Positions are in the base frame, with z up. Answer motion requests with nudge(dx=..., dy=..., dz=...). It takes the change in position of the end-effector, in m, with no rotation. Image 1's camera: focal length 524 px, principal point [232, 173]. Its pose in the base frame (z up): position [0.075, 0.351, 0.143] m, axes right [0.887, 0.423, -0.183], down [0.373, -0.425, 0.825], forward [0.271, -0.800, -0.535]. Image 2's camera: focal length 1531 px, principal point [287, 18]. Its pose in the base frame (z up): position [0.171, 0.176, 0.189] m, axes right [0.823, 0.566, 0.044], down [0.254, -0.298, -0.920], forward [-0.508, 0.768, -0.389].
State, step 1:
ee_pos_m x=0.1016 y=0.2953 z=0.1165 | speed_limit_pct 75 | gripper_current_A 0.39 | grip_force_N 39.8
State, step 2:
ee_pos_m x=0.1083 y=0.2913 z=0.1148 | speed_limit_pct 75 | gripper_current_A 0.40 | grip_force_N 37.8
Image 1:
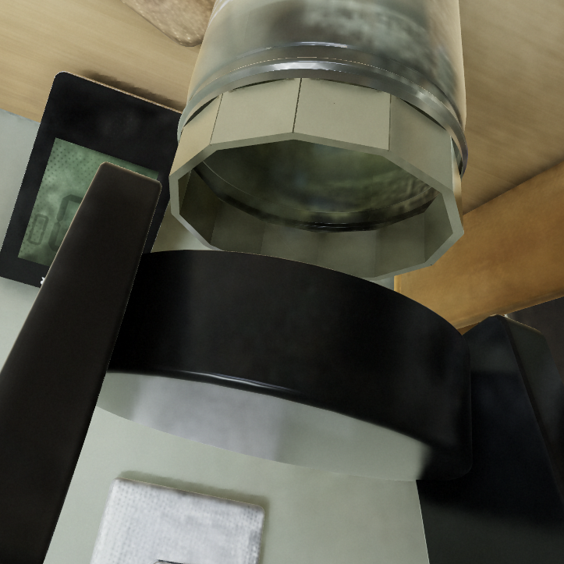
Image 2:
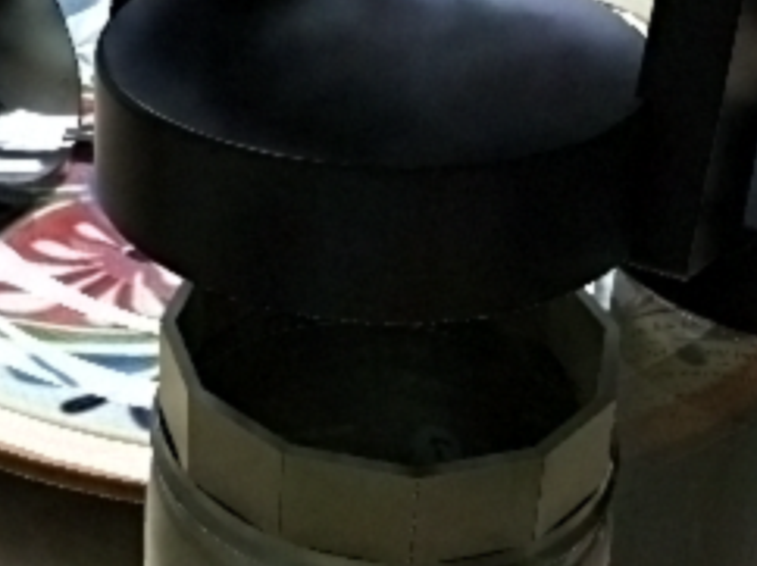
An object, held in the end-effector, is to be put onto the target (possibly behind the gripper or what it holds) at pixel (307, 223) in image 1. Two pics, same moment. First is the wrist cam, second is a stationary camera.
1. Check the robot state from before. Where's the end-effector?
x=0.1083 y=0.2913 z=0.1148
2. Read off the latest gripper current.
0.40 A
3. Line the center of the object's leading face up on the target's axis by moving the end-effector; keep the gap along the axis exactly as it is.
nudge(dx=0.0018, dy=0.0029, dz=0.0000)
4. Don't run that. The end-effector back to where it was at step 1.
nudge(dx=-0.0067, dy=0.0040, dz=0.0017)
